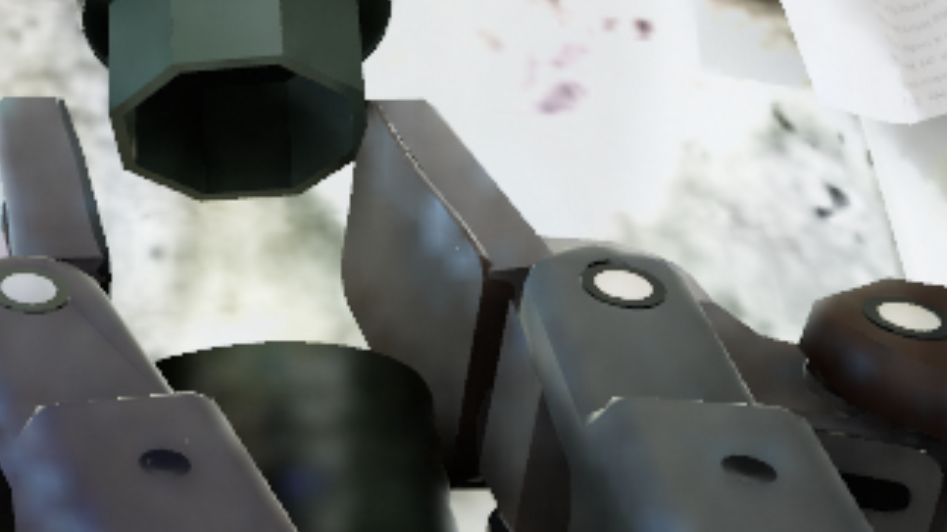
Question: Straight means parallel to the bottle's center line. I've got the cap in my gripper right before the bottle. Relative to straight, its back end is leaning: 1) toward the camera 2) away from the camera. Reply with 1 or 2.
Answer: 2
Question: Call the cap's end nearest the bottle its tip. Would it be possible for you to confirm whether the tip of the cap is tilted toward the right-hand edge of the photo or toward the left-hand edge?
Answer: It is tilted toward the left-hand edge.
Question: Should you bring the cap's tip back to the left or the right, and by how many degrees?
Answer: The right, 5°
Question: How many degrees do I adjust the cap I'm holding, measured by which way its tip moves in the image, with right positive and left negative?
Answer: 5°
